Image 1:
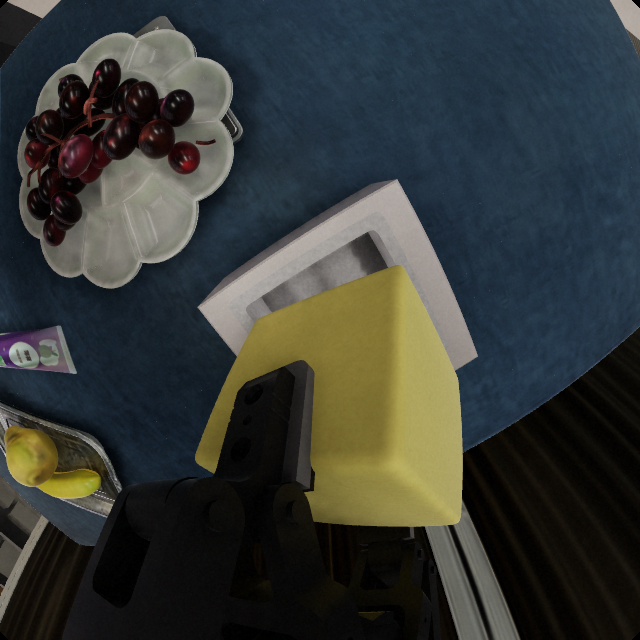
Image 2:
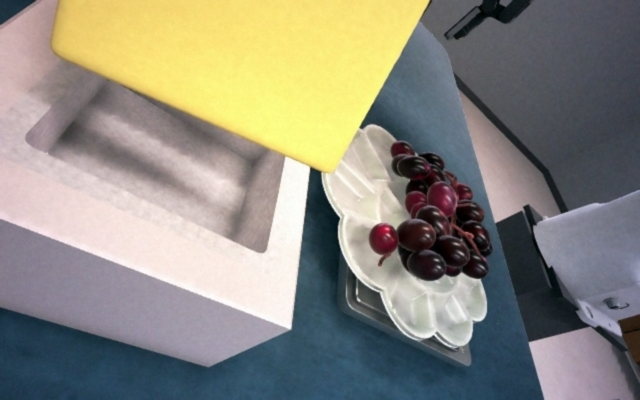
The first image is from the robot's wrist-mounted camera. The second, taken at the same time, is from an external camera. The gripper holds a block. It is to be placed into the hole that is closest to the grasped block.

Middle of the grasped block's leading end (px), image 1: [361, 349]
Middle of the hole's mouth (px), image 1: [346, 329]
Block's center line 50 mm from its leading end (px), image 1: [341, 453]
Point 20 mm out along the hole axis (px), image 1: [352, 347]
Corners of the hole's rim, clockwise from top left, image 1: [242, 308], [374, 226], [437, 347], [323, 410]
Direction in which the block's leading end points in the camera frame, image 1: [0.21, -0.68, 0.70]
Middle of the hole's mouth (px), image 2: [197, 130]
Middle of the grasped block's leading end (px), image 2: [218, 93]
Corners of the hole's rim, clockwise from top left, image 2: [135, 17], [291, 124], [266, 257], [19, 141]
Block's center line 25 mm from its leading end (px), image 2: [250, 17]
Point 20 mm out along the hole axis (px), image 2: [223, 95]
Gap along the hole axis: 21.7 mm
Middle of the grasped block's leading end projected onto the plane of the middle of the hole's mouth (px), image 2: [189, 133]
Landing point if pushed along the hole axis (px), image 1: [354, 329]
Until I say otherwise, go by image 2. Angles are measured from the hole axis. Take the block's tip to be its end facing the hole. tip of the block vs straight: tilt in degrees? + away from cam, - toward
-22.8°
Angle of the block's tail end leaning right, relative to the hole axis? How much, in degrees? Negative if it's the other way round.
-12.6
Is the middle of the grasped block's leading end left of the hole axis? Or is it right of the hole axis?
Left
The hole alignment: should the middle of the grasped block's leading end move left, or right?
Right
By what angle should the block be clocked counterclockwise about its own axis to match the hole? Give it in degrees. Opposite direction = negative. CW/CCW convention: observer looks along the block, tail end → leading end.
+0.1
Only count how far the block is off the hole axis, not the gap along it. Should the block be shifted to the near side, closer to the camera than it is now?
No
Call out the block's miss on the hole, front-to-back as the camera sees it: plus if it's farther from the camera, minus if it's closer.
-3.4 mm
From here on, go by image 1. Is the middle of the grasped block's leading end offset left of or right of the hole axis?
Right
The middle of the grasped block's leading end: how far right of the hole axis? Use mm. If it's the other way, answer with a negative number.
+3.5
